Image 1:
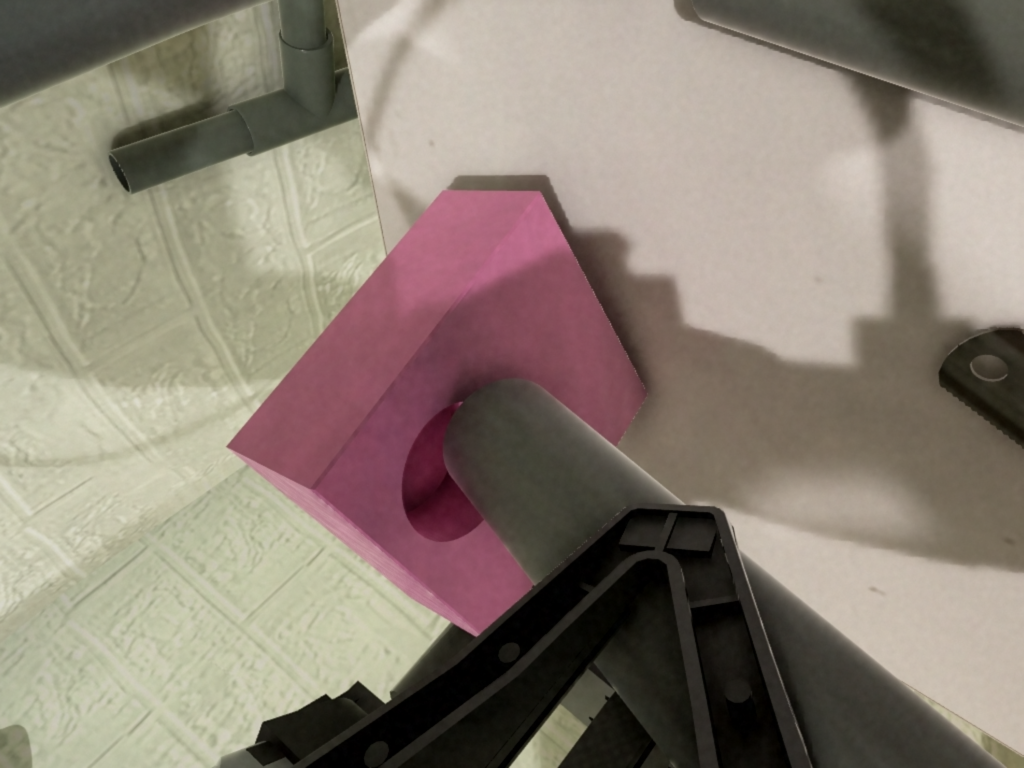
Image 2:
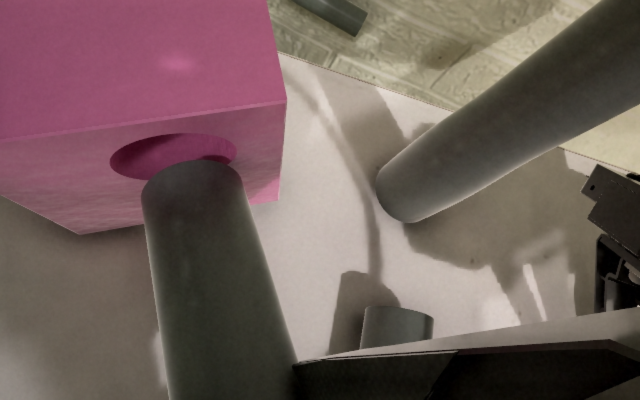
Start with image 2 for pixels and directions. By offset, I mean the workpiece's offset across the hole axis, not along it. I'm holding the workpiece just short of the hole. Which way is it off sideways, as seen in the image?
Right.
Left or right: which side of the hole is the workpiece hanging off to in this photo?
right
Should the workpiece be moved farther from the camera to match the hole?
No
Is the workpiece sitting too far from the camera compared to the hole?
Yes
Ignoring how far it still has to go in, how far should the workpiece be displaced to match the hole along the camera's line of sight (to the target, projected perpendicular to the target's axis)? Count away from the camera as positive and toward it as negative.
-9.5 mm
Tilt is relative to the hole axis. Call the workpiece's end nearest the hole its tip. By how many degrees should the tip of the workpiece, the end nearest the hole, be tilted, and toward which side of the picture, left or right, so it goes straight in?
3° to the right
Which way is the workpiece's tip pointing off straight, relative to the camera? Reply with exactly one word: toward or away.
away
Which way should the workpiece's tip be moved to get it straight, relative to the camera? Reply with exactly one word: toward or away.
toward
